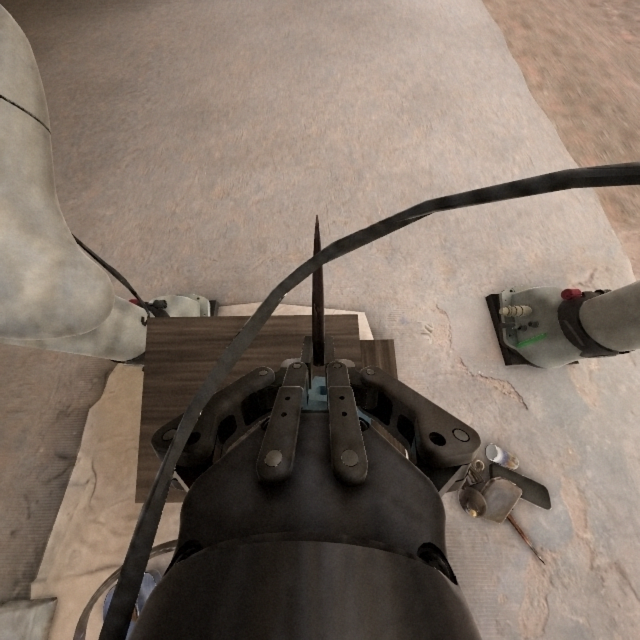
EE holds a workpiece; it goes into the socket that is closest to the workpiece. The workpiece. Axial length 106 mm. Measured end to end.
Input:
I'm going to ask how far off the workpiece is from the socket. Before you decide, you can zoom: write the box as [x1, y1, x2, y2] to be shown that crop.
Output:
[230, 290, 370, 430]
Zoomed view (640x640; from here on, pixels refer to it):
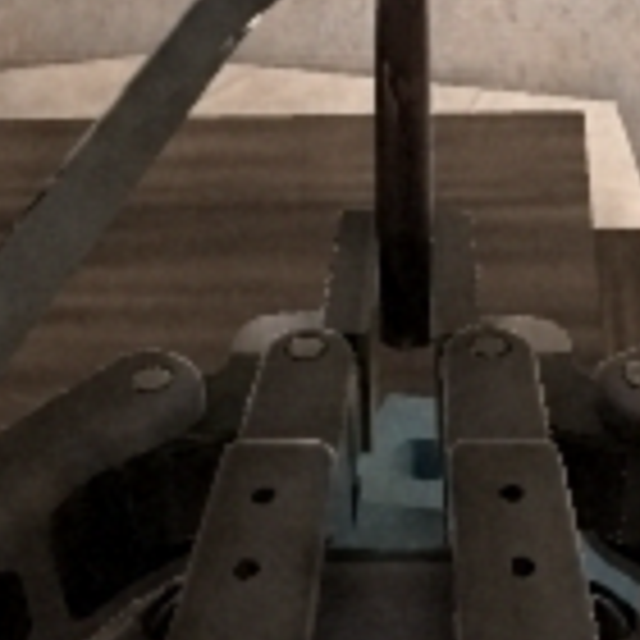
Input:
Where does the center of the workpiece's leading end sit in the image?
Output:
[406, 332]
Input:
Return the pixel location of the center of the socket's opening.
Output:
[429, 457]
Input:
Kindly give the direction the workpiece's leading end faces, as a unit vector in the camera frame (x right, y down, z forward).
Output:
[0.01, 0.88, 0.47]
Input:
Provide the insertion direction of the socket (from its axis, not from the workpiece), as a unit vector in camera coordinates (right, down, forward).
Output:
[0.02, 0.98, 0.19]
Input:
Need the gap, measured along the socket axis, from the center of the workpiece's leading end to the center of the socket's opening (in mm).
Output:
26.9 mm
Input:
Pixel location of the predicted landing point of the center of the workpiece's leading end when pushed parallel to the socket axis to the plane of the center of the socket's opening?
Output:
[409, 472]
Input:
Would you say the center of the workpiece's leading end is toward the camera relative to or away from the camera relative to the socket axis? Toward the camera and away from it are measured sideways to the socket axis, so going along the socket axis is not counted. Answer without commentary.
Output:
toward
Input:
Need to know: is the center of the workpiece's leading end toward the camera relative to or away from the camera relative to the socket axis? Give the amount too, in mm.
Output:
toward, 5.1 mm
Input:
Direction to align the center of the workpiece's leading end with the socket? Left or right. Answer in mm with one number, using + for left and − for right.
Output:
-3.6
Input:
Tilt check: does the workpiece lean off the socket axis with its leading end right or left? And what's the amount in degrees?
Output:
left, 1 deg
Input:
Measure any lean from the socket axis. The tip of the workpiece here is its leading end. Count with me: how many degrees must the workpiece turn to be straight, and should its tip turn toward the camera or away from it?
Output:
17 degrees, toward the camera.
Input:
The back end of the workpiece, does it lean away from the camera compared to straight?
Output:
No
